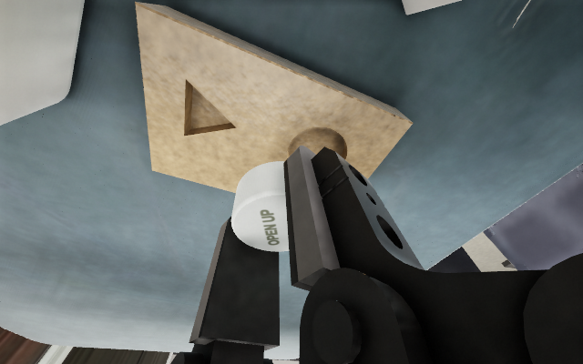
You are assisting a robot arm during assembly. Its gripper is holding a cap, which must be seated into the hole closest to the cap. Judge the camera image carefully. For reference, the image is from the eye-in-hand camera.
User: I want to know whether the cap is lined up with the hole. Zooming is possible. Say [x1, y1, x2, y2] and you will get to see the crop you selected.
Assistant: [190, 40, 430, 280]
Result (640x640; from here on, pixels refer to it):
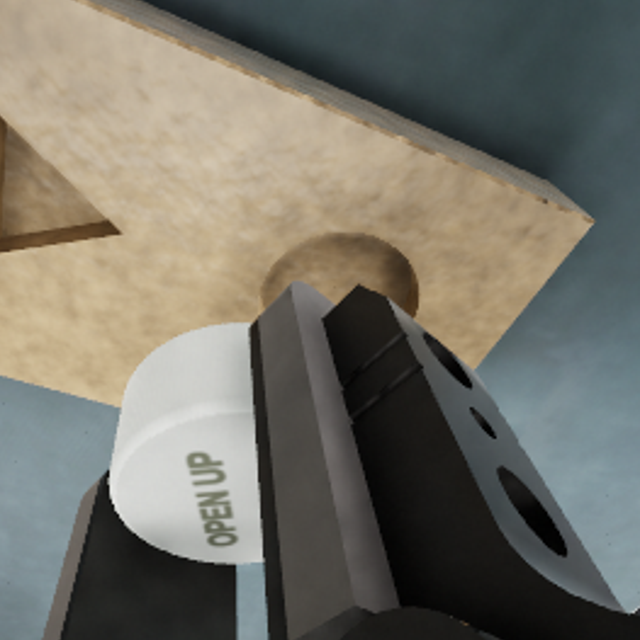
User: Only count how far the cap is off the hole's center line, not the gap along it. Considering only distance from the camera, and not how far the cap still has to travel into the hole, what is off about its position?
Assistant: It is too close to the camera
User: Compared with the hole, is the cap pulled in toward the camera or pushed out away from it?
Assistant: Pulled in
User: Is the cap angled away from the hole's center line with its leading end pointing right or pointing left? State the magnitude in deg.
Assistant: Left, 4 degrees
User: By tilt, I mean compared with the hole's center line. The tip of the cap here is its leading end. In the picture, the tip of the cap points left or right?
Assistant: left
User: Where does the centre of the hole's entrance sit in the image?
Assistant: (338, 307)
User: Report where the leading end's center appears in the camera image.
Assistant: (239, 415)
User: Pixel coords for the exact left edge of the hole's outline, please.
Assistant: (258, 312)
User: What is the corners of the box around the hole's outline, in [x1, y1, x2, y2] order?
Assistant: [258, 231, 419, 369]
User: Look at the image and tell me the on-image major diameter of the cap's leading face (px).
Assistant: 228 px
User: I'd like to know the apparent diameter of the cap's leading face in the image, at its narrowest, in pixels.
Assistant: 163 px
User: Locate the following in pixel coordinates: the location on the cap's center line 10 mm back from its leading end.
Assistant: (241, 472)
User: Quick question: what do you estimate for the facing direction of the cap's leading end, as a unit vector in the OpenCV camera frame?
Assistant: [-0.07, -0.65, 0.76]
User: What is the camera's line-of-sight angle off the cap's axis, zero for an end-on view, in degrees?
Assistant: 45 degrees
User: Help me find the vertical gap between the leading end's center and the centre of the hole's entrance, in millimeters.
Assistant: 41 mm
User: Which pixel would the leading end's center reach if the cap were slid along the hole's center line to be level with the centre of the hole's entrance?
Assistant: (251, 273)
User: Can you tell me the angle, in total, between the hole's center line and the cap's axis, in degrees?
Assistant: 5 degrees
